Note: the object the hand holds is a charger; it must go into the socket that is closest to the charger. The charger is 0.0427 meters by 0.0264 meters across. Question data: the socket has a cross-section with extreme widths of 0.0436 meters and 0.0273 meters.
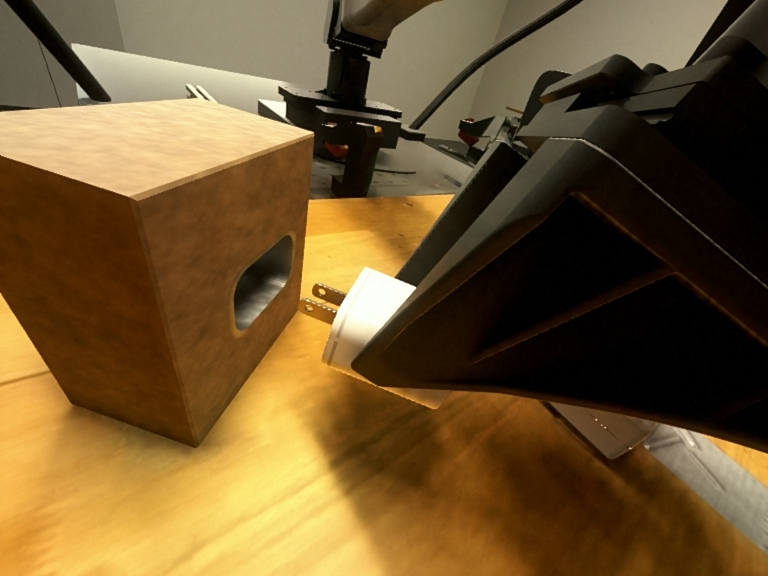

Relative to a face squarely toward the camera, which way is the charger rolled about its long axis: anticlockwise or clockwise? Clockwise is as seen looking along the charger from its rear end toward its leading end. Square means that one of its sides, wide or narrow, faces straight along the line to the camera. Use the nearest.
Anticlockwise
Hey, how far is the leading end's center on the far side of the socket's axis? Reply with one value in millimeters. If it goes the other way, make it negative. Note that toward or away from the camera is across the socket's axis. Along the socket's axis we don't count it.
-5
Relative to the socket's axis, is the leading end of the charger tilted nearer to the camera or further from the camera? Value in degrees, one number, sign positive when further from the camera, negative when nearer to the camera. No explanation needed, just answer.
-2
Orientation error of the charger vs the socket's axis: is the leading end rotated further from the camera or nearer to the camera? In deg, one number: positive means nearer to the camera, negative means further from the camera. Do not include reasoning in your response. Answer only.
2
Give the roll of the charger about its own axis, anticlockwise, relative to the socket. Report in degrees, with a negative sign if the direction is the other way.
-7
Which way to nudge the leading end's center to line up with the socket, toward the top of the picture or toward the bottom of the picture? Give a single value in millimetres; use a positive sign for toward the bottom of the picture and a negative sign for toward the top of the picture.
-1
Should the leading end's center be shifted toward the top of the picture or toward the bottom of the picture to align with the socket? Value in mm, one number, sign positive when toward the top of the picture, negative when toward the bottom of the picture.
1
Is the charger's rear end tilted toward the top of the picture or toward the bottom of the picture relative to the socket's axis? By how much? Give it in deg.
Down, 4 deg
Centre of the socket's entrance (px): (267, 279)
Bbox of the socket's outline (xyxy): [233, 235, 292, 330]
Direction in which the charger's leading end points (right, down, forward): [-0.93, -0.37, 0.01]
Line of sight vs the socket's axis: 67 deg
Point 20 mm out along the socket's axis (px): (314, 295)
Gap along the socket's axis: 18 mm
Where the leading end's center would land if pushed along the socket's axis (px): (261, 280)
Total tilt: 4 deg
